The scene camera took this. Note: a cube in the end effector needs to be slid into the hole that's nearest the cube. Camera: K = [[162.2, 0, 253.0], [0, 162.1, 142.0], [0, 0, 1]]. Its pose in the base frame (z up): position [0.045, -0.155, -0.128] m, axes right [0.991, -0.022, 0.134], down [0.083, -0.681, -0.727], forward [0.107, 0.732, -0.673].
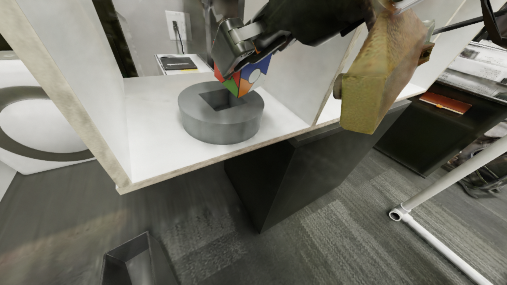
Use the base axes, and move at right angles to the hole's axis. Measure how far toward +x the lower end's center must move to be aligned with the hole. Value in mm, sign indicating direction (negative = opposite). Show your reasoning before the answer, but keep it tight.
Move to the right ≈ -25.1 mm, along [1.00, 0.06, 0.00]
Move further from the camera ≈ -15.8 mm, along [-0.06, 1.00, 0.00]
x: -25.1 × 1.0 + -15.8 × -0.06 = -24.2 mm
So: -24.2
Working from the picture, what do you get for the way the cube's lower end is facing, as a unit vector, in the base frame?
[-0.04, 0.30, -0.95]
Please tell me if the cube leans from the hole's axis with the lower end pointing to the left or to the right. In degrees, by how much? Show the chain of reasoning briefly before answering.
Lower end at (239, 80)
10 mm back along its center line: (240, 75)
If it were straight, that would be at (239, 74)
The difference has a component of 0.1 px to the right
At about 0.64 px/mm, that's 0.1 / 0.64 = 0.2 mm
Its top leans asin(0.2 / 10) = 1° that way, so its lower end points to the left
So: Left, 1 deg
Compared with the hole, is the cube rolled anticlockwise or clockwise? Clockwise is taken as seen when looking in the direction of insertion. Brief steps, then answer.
Across its lower end, its midline runs from (228, 70) to (251, 91)
Matched to the hole, that would run from (230, 69) to (249, 92)
So it's rolled about 8° anticlockwise
So: Anticlockwise
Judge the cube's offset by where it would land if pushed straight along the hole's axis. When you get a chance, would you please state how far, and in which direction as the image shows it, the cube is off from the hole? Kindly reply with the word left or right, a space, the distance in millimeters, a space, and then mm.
right 25.1 mm
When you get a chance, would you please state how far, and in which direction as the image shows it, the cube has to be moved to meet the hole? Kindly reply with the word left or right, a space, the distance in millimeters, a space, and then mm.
left 25.1 mm
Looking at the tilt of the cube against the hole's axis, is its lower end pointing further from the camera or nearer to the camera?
Further
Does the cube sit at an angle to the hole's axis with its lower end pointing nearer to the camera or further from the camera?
Further
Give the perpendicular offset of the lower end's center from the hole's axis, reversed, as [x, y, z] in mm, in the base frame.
[-24.1, -17.2, 0.0]
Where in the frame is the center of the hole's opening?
(223, 98)
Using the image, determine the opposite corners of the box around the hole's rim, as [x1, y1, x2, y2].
[198, 87, 248, 111]
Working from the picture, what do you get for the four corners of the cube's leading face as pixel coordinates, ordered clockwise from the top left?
(214, 76), (241, 64), (263, 84), (237, 98)
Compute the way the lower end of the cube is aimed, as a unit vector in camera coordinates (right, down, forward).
[-0.17, 0.49, 0.86]
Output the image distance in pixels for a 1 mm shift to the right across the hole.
0.6
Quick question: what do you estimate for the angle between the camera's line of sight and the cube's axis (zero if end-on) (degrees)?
50 deg
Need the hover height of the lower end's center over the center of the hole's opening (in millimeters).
25.8 mm
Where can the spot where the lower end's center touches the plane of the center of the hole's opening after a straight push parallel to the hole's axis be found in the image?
(238, 95)
